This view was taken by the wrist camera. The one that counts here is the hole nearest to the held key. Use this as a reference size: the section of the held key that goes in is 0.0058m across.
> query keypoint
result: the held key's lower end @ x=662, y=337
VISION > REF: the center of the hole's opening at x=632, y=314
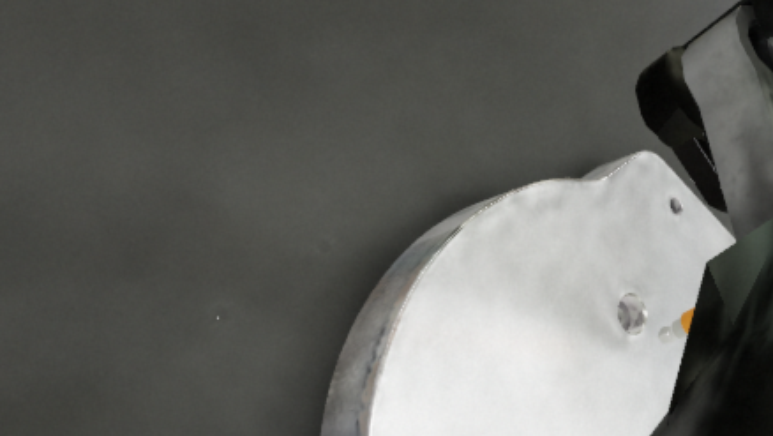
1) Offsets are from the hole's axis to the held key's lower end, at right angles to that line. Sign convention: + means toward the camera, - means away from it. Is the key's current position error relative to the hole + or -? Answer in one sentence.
The error is +.
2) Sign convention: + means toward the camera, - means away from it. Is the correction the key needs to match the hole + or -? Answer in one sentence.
The correction is -.
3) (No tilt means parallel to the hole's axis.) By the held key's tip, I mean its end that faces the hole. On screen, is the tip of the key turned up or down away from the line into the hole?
down
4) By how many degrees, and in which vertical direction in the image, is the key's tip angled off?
12° down
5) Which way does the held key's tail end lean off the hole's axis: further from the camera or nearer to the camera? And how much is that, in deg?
Hard to tell from this view: somewhere between 9° nearer and 20° further. I'd look again from closer, or from another side.
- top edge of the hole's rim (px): x=629, y=295
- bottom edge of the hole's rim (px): x=636, y=333
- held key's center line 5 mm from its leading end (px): x=674, y=331
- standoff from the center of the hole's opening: 12.4 mm
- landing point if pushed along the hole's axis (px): x=632, y=343
